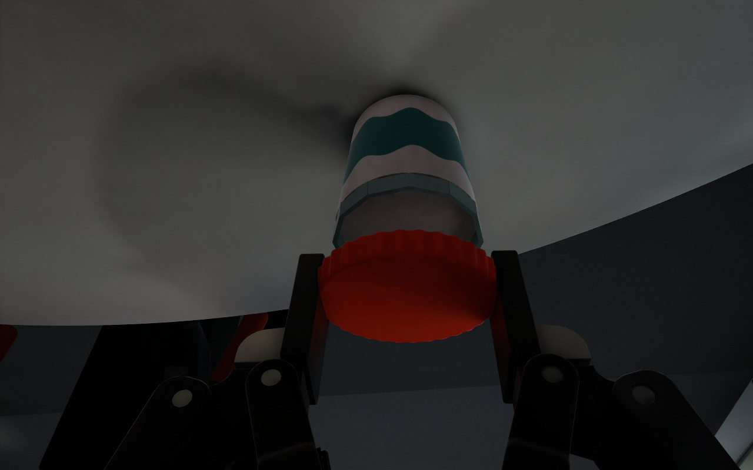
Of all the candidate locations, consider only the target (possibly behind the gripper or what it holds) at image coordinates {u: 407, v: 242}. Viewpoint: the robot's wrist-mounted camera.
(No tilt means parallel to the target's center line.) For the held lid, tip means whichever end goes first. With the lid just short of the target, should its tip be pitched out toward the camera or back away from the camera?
Back away from the camera
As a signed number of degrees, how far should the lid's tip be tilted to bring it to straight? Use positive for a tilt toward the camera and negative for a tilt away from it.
-7°
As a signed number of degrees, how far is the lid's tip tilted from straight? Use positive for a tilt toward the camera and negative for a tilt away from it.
+7°
